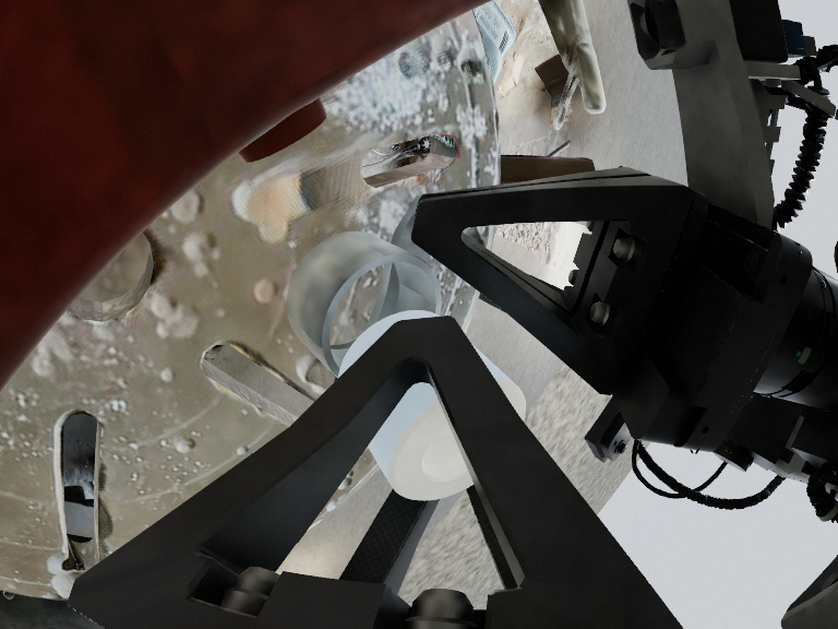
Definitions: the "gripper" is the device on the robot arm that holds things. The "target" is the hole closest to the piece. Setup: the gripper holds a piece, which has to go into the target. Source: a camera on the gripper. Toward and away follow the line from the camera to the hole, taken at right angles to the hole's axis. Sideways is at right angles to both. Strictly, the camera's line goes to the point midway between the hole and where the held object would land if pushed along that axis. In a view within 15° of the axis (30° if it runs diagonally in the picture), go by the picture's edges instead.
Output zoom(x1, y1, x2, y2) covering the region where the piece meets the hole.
zoom(260, 190, 560, 490)
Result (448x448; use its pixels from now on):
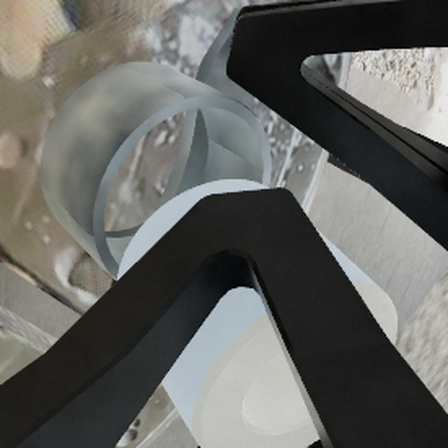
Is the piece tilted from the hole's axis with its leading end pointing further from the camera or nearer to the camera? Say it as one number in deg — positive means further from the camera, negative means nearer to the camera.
6
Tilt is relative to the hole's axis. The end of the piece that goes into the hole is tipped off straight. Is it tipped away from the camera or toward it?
away
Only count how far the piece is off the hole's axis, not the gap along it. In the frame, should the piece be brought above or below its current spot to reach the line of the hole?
Above
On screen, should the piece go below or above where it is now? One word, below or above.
above
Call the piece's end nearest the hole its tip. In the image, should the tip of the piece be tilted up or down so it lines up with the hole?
down
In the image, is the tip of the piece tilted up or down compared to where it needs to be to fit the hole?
up
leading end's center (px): (207, 263)
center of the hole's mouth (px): (189, 199)
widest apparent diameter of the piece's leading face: 195 px
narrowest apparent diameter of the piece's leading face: 141 px
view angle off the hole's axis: 44°
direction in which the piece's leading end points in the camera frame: [-0.47, -0.46, 0.76]
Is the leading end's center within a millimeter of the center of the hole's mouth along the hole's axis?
no
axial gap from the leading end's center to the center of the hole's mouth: 9.6 mm
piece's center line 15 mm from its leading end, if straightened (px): (261, 307)
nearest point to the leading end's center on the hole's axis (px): (220, 222)
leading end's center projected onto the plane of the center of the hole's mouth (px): (177, 238)
